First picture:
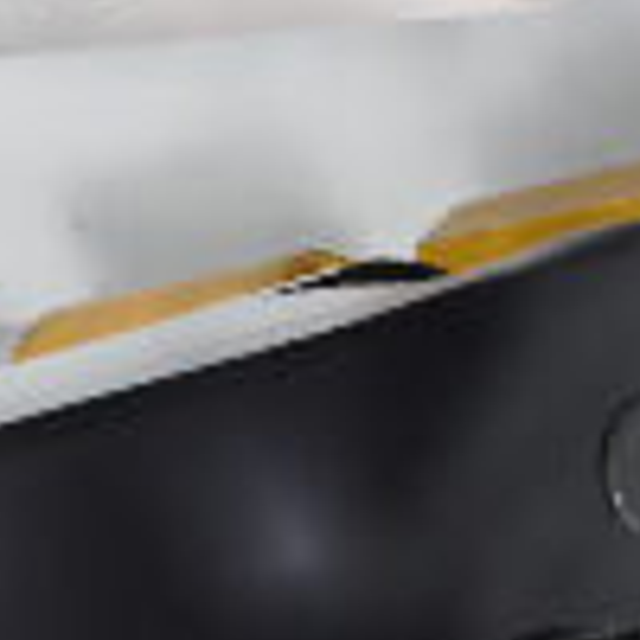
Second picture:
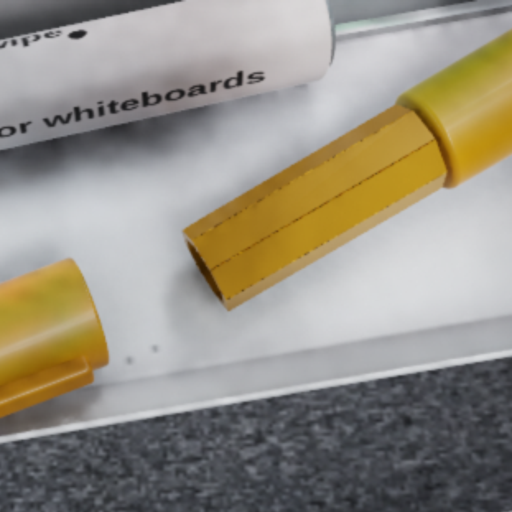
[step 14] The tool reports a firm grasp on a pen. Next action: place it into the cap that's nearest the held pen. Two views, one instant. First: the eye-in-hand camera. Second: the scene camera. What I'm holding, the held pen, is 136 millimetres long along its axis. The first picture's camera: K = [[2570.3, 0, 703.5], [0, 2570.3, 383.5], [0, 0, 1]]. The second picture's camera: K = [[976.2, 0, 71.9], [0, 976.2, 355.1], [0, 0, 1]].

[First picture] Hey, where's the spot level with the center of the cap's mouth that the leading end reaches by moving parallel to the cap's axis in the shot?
x=340, y=309
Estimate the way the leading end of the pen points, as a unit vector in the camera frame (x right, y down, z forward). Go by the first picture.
[-0.56, 0.06, 0.82]
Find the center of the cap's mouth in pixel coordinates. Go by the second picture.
x=90, y=310
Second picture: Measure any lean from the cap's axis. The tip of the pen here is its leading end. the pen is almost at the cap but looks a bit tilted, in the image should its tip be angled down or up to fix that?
its tip should be angled up.
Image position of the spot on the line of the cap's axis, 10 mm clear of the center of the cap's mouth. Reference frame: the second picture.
x=155, y=287
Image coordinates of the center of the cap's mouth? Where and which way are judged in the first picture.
x=327, y=343
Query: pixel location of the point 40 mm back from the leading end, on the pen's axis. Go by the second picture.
x=446, y=130
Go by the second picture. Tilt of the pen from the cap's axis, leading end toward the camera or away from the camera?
Away
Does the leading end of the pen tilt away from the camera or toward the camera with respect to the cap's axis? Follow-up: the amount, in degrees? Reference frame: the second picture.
Away, 8°
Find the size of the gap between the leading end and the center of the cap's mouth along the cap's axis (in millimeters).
18.3 mm
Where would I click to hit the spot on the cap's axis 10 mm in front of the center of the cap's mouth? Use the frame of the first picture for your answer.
x=403, y=331
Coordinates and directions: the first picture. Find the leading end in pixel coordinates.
x=483, y=285
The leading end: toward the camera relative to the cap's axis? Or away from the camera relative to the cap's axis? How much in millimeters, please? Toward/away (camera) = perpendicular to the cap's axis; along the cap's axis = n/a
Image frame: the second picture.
Away, 3.4 mm
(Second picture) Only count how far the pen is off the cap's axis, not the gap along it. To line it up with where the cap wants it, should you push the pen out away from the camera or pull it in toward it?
Pull in
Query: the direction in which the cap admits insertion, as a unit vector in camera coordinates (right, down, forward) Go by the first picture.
[-0.73, 0.09, 0.67]
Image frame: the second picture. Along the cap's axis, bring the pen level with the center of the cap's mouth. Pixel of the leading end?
x=87, y=312
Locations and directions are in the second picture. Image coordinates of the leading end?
x=204, y=270
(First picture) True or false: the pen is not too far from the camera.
False
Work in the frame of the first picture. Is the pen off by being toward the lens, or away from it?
Away from the lens, 2.0 mm.
